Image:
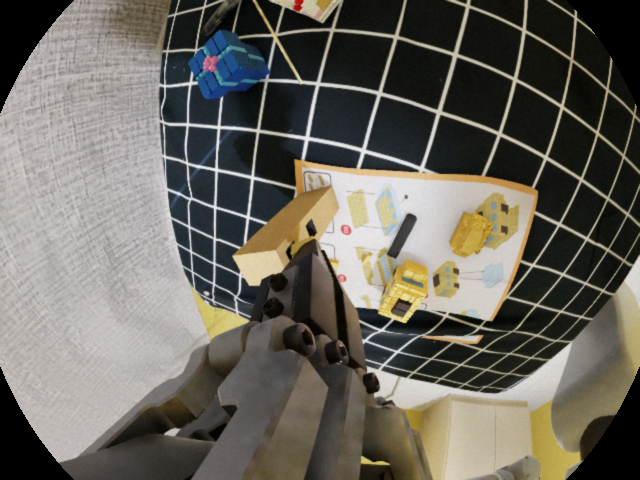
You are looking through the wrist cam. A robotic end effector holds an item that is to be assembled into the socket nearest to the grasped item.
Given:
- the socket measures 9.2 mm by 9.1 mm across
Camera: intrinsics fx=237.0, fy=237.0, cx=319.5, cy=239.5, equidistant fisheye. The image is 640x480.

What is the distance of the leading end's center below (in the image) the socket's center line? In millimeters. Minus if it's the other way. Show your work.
Leading end at (295, 255), socket at (293, 254)
Gap along the axis ≈ 3.2 mm
Pushed straight in, it lands at (290, 255)
Its miss has a component of 1.6 px down in the image
Scale that way ≈ 2.05 px/mm
Offset = 1.6 / 2.05 = 0.8 mm
Answer: +0.8
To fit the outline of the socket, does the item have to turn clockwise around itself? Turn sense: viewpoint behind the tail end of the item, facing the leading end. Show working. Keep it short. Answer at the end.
Across its leading end, its midline runs from (291, 250) to (300, 260)
Matched to the socket, that would run from (291, 248) to (300, 261)
So it's rolled about 16° counterclockwise
Answer: yes
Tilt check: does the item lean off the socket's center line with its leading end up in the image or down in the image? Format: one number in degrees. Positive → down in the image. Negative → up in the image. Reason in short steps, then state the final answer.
Leading end at (295, 255)
10 mm back along its center line: (313, 247)
If it were straight, that would be at (314, 253)
The difference has a component of 5.2 px up in the image
At about 2.2 px/mm, that's 5.2 / 2.2 = 2.4 mm
Its tail end leans asin(2.4 / 10) = 14° that way, so its leading end points down in the image
Answer: +14
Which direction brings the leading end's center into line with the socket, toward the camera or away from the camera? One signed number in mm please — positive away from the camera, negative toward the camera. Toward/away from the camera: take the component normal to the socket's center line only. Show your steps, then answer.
Leading end at (295, 255), socket at (293, 254)
Gap along the axis ≈ 3.2 mm
Pushed straight in, it lands at (290, 255)
Its miss has a component of 3.4 px toward the camera
Scale that way ≈ 1.12 px/mm
Offset = 3.4 / 1.12 = 3.0 mm
Answer: +3.0
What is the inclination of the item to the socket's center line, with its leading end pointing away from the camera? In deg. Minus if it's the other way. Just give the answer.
-3
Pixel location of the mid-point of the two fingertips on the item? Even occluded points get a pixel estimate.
(313, 244)
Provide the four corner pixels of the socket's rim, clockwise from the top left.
(293, 241), (300, 256), (293, 266), (285, 251)
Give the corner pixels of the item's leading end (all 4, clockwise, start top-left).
(292, 244), (301, 254), (299, 266), (289, 256)
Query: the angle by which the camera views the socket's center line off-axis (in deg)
57°
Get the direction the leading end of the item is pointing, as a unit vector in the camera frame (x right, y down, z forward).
[-0.85, 0.36, 0.37]
